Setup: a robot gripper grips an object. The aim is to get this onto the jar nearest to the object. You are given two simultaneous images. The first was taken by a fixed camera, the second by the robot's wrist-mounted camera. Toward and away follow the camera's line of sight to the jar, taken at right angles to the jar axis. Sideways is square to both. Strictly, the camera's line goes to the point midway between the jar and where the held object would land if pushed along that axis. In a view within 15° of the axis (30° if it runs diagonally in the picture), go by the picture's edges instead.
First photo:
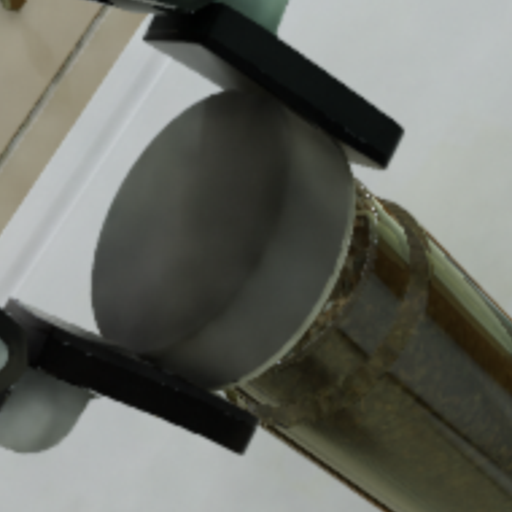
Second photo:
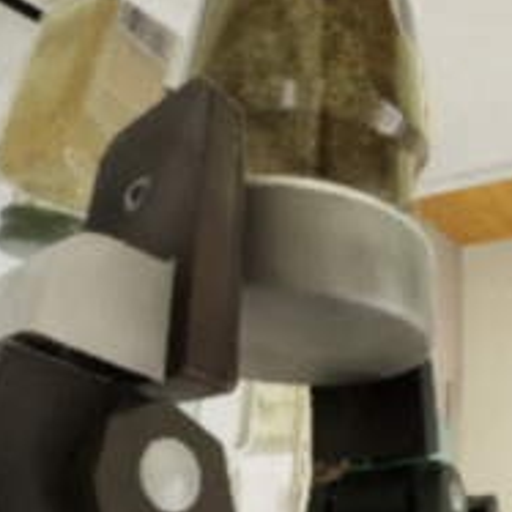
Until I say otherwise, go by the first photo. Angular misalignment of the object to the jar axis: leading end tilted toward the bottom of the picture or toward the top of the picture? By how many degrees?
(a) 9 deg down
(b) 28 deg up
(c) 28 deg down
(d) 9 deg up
d

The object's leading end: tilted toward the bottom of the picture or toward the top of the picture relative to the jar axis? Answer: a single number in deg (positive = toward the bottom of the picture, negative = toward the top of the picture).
-9

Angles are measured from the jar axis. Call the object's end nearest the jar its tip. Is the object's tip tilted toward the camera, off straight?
Yes.

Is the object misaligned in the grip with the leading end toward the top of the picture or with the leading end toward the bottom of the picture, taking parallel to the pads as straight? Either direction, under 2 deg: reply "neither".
neither

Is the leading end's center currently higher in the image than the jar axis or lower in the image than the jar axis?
lower

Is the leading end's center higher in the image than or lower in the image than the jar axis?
lower

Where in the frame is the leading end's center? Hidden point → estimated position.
(249, 256)

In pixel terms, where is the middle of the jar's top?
(273, 269)

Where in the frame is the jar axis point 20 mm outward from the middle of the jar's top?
(194, 201)

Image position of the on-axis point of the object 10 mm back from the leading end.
(201, 229)

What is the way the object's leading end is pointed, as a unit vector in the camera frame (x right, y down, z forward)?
[0.62, 0.34, 0.70]

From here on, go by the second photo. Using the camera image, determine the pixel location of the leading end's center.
(281, 264)

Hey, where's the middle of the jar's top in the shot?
(290, 230)

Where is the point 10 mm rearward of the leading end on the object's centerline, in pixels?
(275, 326)

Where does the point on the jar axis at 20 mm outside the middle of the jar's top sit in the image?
(278, 360)

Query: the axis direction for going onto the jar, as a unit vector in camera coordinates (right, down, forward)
[0.10, -0.94, 0.33]

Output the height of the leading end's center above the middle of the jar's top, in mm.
5.6

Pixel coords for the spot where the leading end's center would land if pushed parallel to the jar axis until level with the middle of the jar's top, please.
(285, 228)

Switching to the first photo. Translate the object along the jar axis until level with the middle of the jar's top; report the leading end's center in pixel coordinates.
(271, 274)

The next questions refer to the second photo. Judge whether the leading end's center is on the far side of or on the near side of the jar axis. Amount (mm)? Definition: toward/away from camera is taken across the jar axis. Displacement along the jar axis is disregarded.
0.6 mm to the near side
